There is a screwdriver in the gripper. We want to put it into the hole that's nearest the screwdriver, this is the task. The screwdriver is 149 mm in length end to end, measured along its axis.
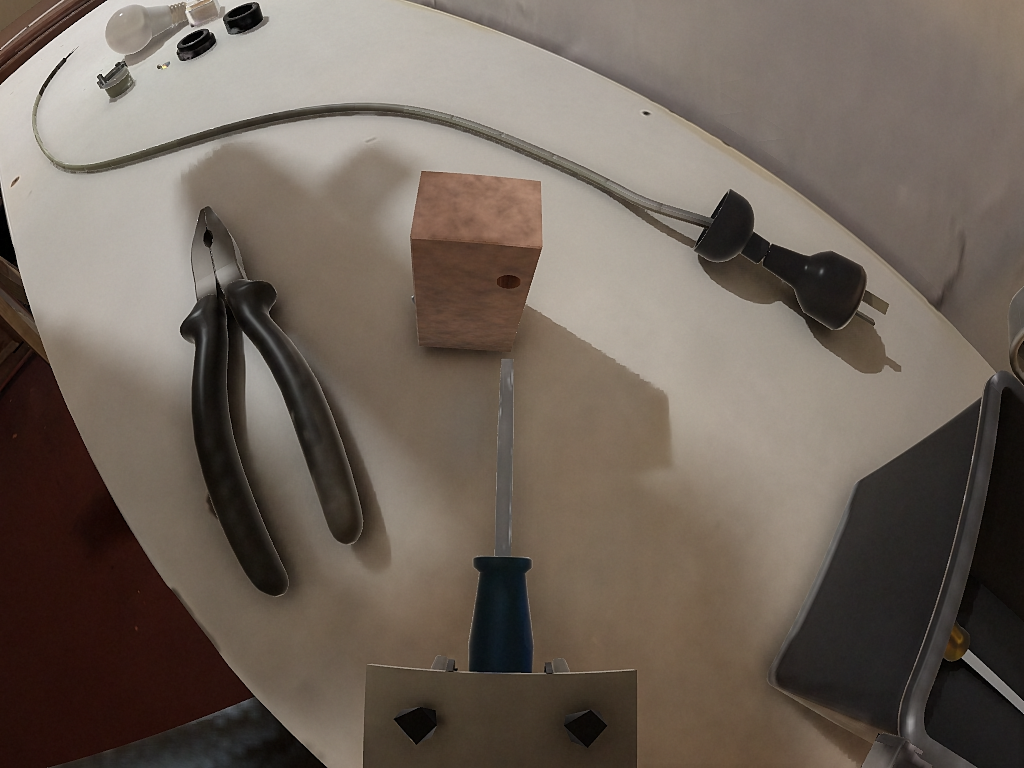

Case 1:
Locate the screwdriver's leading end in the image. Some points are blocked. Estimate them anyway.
(507, 359)
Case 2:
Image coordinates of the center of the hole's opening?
(508, 282)
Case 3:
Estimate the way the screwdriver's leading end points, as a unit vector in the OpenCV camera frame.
[0.02, -0.93, 0.36]
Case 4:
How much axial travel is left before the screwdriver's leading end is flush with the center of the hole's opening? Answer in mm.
27.5 mm
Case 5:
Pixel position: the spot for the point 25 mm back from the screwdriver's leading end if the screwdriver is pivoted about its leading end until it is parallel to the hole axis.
(505, 429)
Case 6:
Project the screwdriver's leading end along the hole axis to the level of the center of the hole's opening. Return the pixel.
(508, 291)
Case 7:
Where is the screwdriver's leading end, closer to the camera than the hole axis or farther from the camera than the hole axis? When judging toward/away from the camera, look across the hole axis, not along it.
Farther
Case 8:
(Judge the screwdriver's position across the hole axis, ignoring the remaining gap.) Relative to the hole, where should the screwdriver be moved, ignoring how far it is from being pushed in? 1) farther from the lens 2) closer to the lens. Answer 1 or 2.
2
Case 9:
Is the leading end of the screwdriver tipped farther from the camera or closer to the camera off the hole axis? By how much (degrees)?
1° closer
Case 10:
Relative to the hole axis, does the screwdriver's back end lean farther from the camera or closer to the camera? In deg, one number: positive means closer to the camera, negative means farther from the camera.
-1
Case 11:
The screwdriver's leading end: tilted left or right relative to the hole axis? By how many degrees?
0°
